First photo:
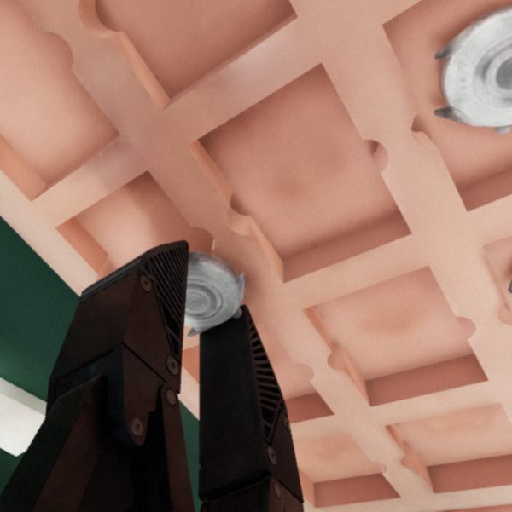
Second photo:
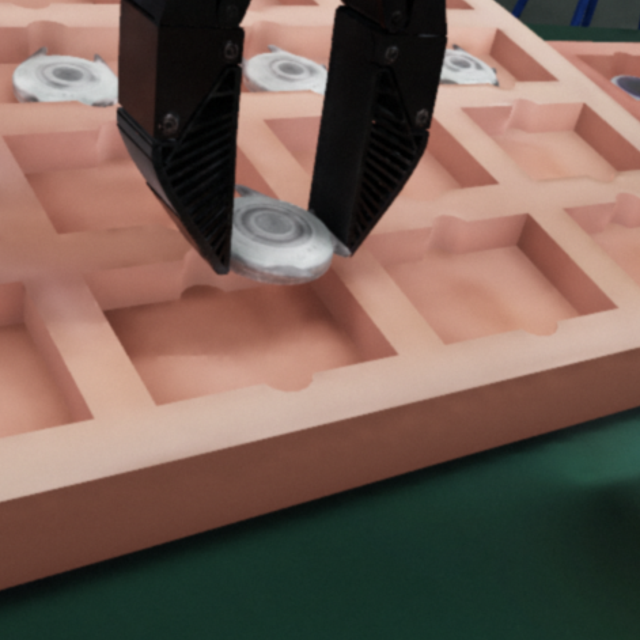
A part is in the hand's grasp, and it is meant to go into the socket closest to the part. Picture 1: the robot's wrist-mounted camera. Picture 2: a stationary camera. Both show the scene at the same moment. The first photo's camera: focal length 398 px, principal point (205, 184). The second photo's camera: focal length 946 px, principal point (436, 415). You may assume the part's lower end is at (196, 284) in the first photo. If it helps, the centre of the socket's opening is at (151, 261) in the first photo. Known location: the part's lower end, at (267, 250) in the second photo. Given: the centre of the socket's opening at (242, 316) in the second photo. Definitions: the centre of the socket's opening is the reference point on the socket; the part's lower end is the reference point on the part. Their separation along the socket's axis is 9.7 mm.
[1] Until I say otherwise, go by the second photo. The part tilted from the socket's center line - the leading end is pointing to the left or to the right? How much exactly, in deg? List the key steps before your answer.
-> Leading end at (267, 250)
10 mm back along its center line: (272, 224)
If it were straight, that would be at (271, 225)
The difference has a component of 1.1 px to the right
At about 3.17 px/mm, that's 1.1 / 3.17 = 0.3 mm
Its tail end leans asin(0.3 / 10) = 2° that way, so its leading end points to the left
Answer: 2° left
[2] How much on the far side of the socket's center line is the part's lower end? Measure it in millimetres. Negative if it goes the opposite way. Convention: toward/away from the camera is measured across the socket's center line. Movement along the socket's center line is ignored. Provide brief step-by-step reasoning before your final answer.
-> The second photo: leading end at (267, 250), socket at (242, 316)
The first photo: leading end at (196, 284), socket at (151, 261)
Let g be the gap along the axis, d the offset away from the second photo's camera, and s the offset to the right in the second photo
s ≈ 4.7 mm
In the second photo it looks 22.6 mm out along the axis: 0.78 g + 0.63 d - 0.01 s = 22.6
In the first photo it looks 23.7 mm across the axis (right is positive): 0.9 d + 0.43 s = 23.7
Solving: g = 9.6 mm, d = 24.1 mm
Answer: +24.1
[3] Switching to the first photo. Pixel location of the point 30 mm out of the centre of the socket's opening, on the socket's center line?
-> (132, 307)
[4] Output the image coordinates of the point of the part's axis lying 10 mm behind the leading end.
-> (194, 300)
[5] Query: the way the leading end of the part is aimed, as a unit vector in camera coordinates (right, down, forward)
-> [0.10, -0.51, 0.86]
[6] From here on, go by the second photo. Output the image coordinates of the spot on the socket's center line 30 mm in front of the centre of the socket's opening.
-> (254, 237)
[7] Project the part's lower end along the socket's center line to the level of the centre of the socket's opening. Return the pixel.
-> (264, 274)
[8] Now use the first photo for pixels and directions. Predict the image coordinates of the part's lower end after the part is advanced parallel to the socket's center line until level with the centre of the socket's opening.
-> (200, 270)
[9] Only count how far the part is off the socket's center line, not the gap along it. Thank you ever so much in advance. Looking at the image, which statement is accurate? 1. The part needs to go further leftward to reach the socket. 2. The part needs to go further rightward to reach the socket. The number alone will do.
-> 1
